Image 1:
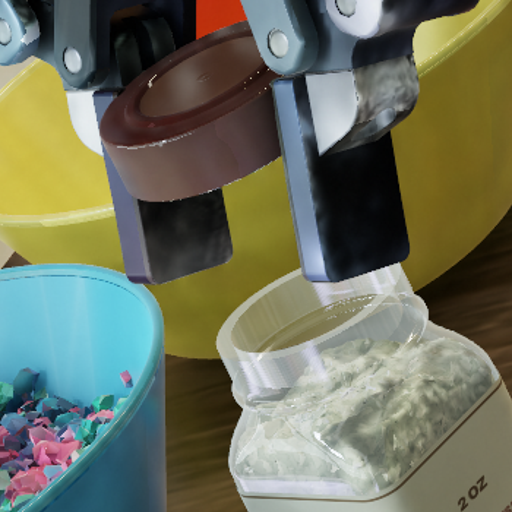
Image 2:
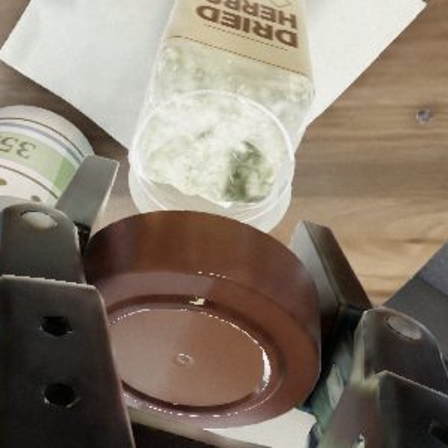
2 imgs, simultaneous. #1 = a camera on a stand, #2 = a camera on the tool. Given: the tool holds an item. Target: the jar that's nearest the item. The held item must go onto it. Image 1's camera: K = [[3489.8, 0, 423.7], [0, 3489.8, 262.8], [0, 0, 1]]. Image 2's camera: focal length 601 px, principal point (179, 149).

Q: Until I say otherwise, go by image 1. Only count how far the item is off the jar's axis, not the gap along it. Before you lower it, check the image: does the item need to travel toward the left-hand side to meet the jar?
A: Yes
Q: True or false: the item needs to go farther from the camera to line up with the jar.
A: False
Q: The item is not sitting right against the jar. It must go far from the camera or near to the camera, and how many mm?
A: Near to the camera, by 2.1 mm.
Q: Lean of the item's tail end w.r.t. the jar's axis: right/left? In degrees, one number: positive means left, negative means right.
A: 2
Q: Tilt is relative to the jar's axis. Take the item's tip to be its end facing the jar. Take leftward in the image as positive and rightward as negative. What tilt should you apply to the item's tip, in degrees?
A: 2°
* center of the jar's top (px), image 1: (308, 305)
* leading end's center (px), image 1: (235, 133)
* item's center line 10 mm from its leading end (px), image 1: (211, 88)
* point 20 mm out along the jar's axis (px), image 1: (264, 214)
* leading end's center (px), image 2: (192, 300)
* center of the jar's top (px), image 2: (209, 188)
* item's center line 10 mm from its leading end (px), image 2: (185, 348)
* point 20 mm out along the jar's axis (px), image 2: (200, 248)
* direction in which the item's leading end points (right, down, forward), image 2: [0.14, -0.60, 0.79]
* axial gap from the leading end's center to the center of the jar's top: 36.1 mm
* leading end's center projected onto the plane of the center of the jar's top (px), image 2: (209, 179)
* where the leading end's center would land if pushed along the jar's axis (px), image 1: (314, 297)
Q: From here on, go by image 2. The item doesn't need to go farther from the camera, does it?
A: Yes, it does.
